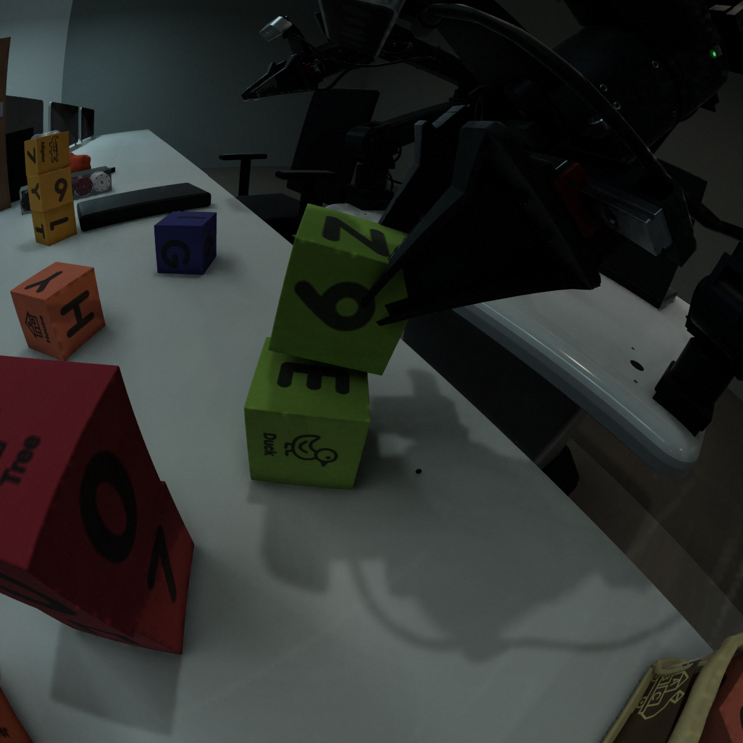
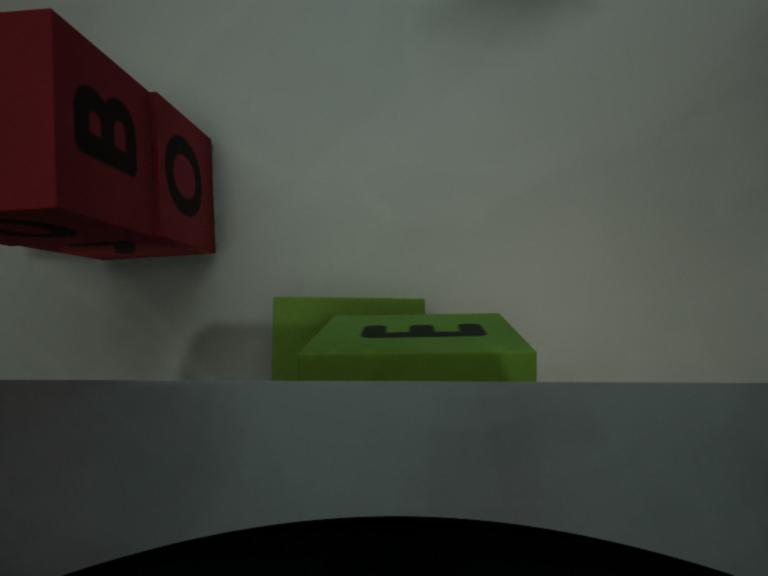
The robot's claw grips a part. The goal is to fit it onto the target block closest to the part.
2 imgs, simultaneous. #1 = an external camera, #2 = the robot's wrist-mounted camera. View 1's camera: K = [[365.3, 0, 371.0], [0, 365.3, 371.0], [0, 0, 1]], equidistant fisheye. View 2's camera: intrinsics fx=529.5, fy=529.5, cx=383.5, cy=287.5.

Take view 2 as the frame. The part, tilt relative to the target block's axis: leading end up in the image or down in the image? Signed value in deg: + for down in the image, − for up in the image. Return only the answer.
-9
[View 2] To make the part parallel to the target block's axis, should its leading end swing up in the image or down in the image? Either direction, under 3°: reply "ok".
Down
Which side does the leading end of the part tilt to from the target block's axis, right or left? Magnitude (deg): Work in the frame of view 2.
Right, 1°
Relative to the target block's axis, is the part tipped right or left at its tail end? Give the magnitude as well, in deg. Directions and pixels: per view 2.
Left, 1°
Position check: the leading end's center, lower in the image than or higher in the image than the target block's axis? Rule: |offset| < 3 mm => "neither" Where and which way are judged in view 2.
Lower
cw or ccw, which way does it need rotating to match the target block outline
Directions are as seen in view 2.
cw
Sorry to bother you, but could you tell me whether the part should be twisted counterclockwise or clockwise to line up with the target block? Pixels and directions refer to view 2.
Clockwise
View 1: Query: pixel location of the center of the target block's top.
(311,374)
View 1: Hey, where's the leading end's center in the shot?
(327,330)
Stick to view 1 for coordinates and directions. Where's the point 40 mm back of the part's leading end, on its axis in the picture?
(354,253)
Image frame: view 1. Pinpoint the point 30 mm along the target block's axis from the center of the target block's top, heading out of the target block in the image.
(318,313)
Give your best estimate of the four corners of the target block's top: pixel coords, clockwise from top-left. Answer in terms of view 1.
(266,335), (367,348), (370,422), (242,407)
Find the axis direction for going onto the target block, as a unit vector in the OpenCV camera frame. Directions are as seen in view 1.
[-0.18, 0.77, 0.61]
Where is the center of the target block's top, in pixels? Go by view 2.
(347,373)
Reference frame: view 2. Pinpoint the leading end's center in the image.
(417,394)
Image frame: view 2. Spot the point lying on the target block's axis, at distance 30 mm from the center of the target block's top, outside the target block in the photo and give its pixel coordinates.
(334,386)
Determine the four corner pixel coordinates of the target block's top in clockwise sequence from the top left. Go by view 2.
(273,294), (426,298), (423,454), (268,449)
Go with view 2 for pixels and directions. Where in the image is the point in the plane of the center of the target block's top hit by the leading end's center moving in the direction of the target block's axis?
(417,390)
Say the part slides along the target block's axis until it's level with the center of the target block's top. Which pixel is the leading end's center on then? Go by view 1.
(325,345)
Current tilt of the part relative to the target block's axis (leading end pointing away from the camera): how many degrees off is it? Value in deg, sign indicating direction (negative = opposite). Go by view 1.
1
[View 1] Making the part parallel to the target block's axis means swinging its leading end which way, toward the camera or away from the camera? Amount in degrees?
Toward, 1°
